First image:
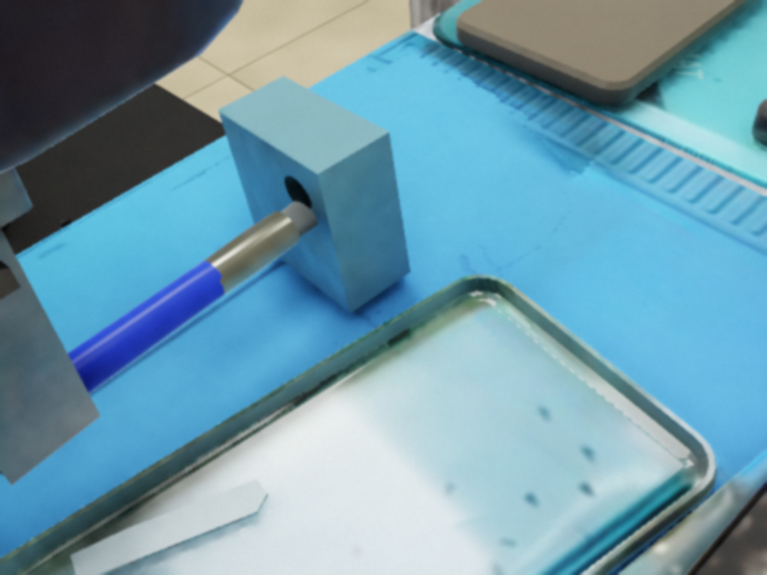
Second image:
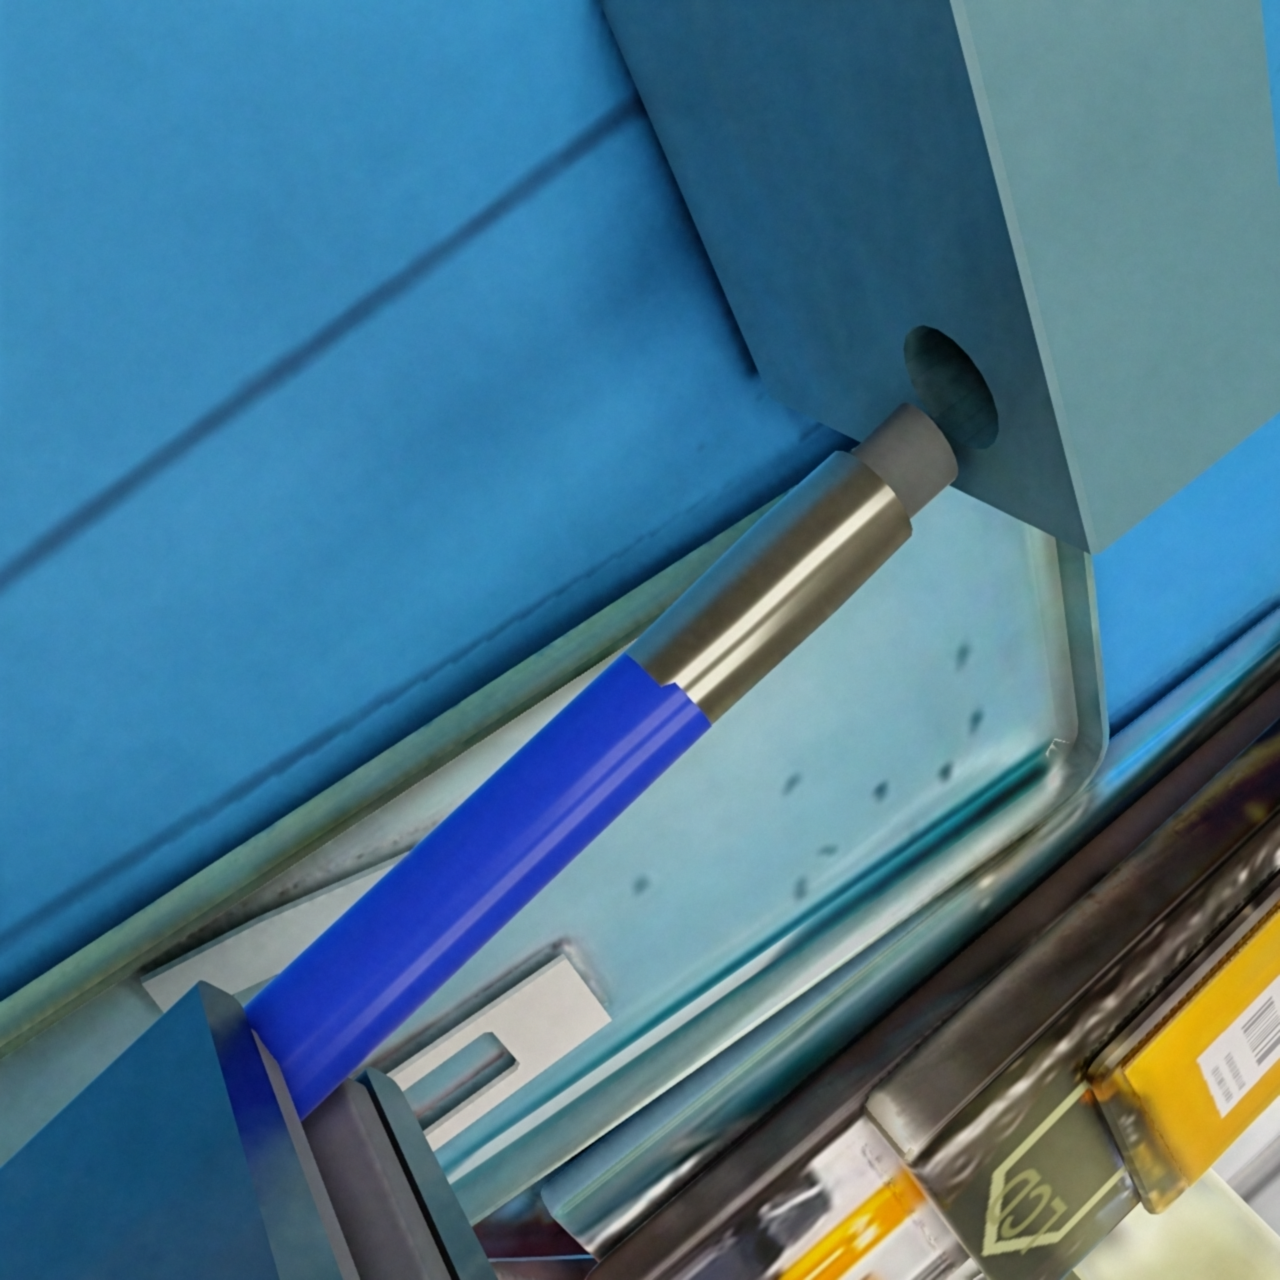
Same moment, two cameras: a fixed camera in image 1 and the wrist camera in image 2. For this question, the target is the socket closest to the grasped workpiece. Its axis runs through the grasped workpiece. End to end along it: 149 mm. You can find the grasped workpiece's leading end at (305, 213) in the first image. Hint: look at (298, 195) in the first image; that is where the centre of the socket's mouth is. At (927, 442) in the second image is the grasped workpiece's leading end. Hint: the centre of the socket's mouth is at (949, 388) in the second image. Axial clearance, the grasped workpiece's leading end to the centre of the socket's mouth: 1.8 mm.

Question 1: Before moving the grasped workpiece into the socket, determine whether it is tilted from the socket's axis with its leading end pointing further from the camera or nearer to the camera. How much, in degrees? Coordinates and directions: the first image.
Further, 6.3°

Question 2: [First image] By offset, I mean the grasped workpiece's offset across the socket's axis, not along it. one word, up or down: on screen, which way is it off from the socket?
down

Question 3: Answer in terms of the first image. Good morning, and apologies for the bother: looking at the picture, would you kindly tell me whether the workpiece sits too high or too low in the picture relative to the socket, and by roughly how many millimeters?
Too low, by 5 mm

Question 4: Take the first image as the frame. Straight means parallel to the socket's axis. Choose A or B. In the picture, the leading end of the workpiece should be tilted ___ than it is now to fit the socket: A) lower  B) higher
A

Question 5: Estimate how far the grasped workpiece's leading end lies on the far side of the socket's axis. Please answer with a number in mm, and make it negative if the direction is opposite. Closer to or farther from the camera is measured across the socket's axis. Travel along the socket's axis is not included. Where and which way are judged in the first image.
-2

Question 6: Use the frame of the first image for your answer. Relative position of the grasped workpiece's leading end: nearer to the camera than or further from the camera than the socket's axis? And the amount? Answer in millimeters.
Nearer, 2 mm
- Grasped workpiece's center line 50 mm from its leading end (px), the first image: (125, 340)
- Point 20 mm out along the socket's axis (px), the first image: (227, 237)
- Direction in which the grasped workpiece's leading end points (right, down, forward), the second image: [0.73, -0.68, 0.08]
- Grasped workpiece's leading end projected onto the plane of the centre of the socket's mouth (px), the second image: (946, 428)
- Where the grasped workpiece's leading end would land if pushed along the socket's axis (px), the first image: (311, 210)
